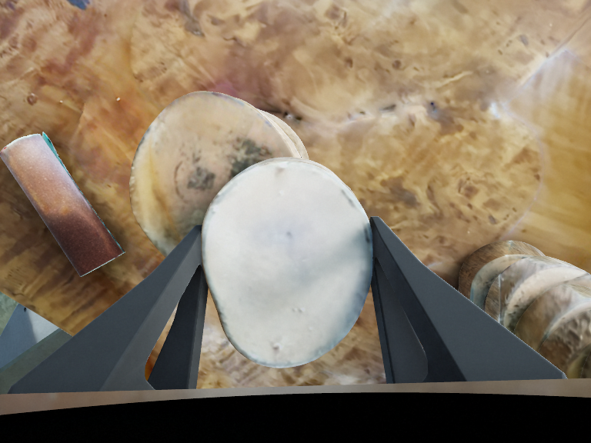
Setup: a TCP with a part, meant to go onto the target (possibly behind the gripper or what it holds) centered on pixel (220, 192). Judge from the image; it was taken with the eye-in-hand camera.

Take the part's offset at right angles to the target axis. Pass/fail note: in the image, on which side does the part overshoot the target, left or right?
Right
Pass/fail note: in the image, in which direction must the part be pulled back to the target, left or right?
Left
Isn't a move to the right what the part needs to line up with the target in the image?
No
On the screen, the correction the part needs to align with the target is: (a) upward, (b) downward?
(a) upward
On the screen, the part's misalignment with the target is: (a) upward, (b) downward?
(b) downward
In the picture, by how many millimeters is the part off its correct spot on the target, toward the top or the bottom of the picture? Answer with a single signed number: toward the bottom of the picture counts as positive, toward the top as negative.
+23.5 mm
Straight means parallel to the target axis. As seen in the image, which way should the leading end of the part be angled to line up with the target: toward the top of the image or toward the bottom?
top
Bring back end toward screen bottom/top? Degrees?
Toward screen bottom, 3°
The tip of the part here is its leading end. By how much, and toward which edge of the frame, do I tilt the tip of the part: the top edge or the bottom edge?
3° toward the top edge
